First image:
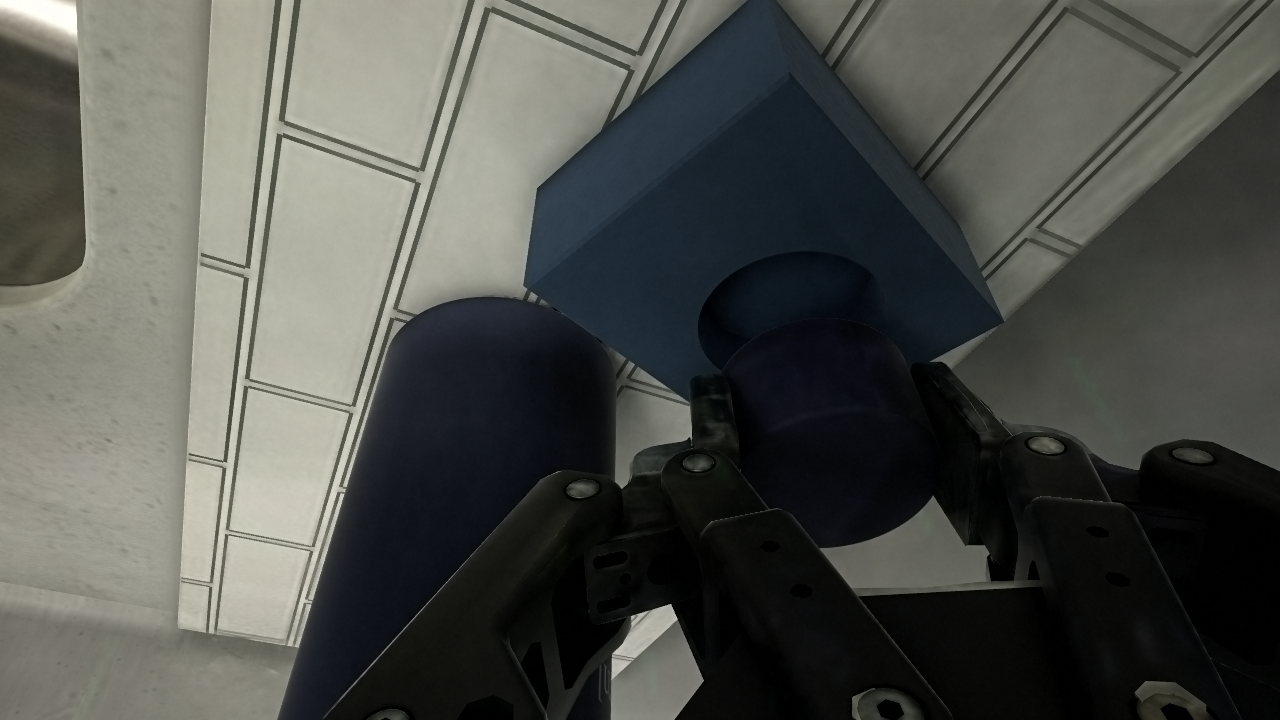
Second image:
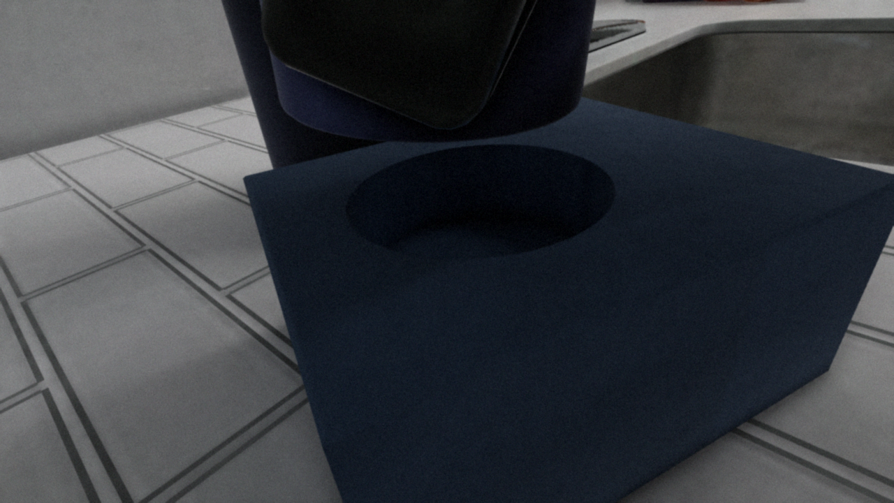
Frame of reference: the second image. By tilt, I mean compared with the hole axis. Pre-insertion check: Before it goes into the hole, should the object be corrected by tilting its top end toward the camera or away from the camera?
Its top end should be tilted 2° away from the camera.
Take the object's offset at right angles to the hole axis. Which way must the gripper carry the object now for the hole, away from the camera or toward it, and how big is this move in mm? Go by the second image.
Away from the camera, 0.8 mm.
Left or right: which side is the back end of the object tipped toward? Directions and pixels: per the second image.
Right
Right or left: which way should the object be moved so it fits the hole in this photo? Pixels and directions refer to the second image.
right
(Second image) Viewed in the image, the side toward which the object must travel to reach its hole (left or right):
Right
